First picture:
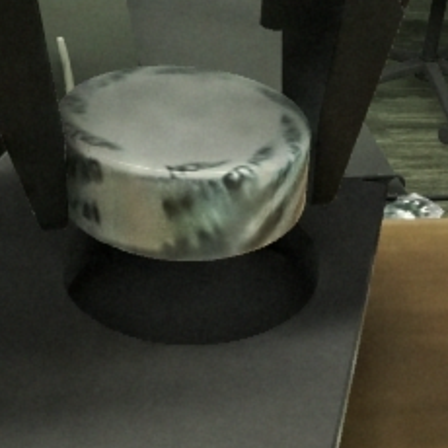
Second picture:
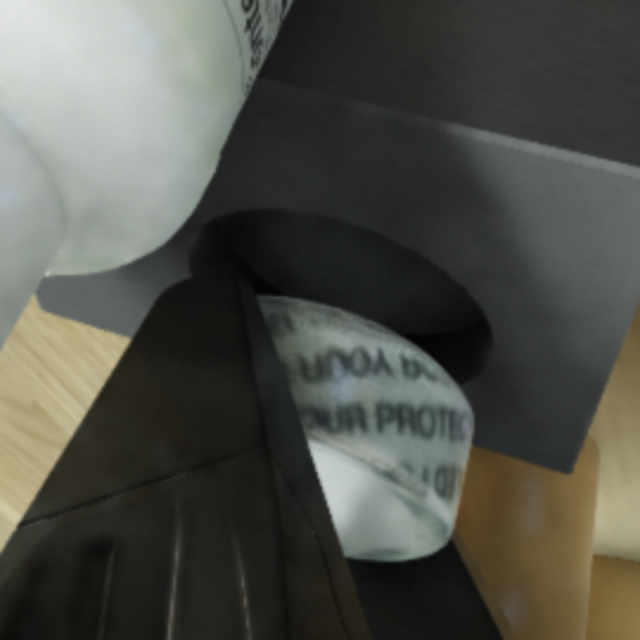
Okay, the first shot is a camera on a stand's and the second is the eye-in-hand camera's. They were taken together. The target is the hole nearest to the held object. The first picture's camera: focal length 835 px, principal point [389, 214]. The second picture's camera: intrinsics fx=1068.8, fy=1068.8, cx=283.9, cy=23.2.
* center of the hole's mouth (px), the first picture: [194, 258]
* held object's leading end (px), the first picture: [185, 200]
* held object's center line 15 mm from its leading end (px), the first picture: [189, 119]
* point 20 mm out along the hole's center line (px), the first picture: [198, 157]
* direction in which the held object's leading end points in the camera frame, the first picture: [-0.16, 0.84, 0.51]
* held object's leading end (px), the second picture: [323, 370]
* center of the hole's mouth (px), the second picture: [335, 307]
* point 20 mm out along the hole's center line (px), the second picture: [287, 445]
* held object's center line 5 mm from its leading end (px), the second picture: [312, 406]
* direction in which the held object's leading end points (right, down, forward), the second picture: [0.29, -0.70, 0.65]
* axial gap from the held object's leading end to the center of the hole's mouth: 10.3 mm
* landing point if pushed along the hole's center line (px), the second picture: [346, 302]
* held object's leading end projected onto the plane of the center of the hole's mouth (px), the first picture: [184, 250]
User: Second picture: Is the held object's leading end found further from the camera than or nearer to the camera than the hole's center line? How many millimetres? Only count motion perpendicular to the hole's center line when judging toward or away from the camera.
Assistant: nearer, 2.5 mm
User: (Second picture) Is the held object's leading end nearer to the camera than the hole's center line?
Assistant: yes
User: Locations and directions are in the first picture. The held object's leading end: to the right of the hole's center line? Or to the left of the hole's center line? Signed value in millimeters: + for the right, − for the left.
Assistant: -1.8
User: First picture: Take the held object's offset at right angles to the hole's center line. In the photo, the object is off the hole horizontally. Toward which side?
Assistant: The left side
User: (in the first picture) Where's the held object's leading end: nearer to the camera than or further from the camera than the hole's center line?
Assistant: further
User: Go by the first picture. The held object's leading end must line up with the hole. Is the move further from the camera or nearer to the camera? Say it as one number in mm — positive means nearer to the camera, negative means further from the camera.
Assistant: 2.2
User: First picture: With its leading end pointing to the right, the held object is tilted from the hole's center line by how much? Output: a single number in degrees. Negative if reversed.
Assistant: -0.9
